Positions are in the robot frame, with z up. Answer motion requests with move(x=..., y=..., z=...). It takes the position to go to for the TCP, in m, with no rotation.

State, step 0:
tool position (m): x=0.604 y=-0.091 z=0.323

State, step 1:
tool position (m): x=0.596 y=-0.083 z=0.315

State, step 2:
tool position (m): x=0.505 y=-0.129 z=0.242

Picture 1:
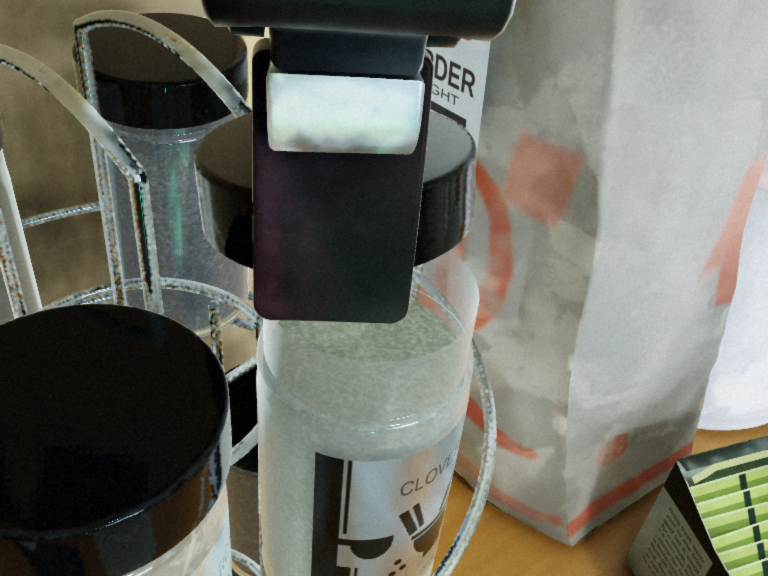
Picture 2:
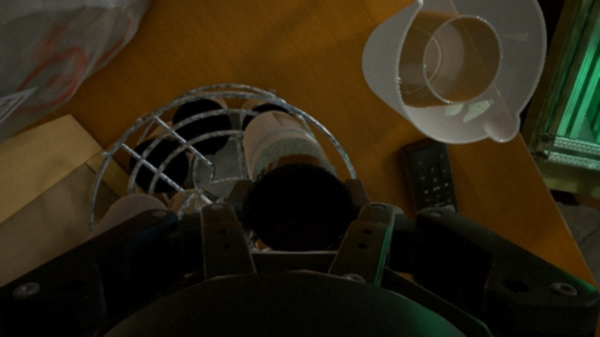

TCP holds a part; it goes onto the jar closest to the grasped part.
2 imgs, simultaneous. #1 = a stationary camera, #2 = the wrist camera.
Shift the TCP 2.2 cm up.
move(x=0.505, y=-0.129, z=0.264)
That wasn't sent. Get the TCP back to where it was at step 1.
move(x=0.596, y=-0.083, z=0.315)
